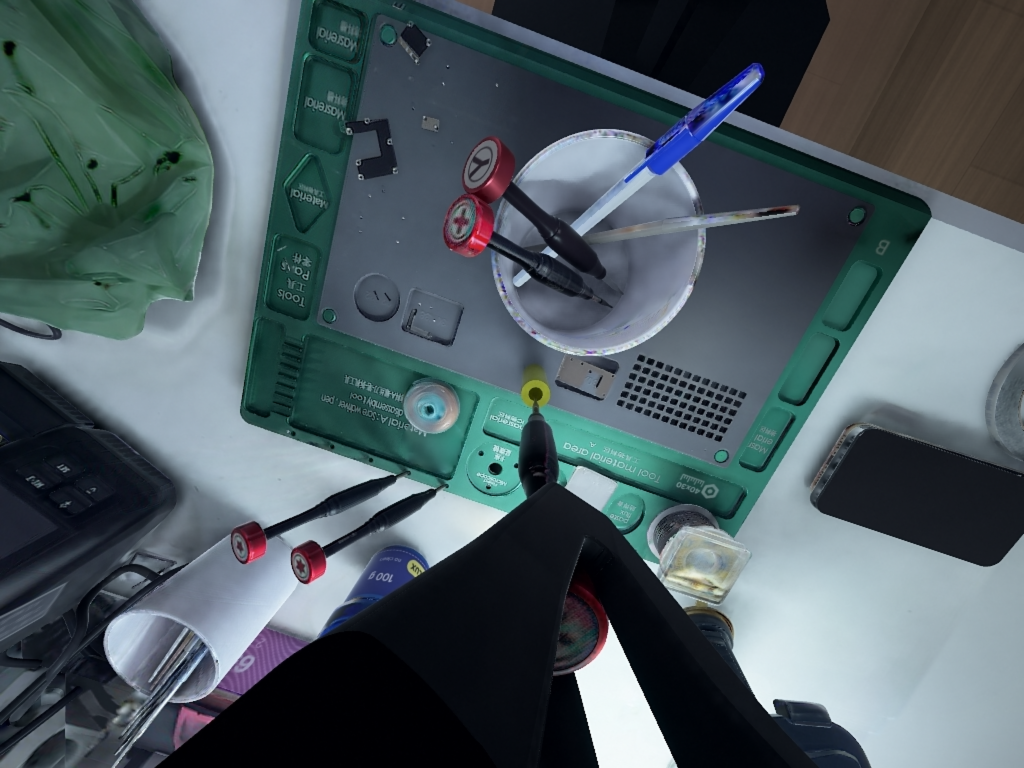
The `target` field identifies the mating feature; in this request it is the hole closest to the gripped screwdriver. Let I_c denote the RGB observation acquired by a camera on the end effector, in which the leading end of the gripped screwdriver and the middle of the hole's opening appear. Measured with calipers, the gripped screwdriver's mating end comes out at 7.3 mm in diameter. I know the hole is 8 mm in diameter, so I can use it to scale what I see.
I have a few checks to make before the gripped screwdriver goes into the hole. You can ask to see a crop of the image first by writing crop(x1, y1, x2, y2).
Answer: crop(490, 350, 590, 450)
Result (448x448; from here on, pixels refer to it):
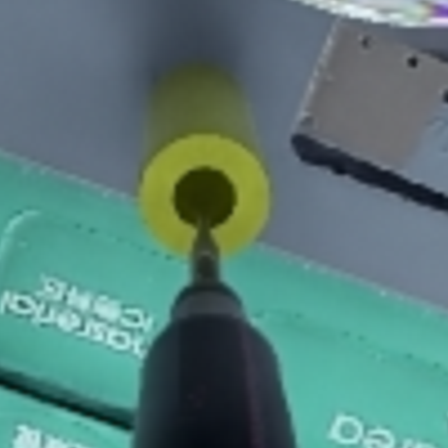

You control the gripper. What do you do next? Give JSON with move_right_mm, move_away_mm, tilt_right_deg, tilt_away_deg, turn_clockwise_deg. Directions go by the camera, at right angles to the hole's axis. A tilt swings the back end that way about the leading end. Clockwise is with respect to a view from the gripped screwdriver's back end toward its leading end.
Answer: {"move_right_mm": 0.3, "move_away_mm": -1.7, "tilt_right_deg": 0, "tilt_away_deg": 1, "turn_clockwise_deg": 0}
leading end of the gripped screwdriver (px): (203,218)
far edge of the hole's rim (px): (206,229)
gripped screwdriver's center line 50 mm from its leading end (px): (210,369)
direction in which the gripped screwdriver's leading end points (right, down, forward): [0.06, -0.22, 0.97]
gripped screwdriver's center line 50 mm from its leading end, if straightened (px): (214,375)
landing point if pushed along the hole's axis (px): (202,211)
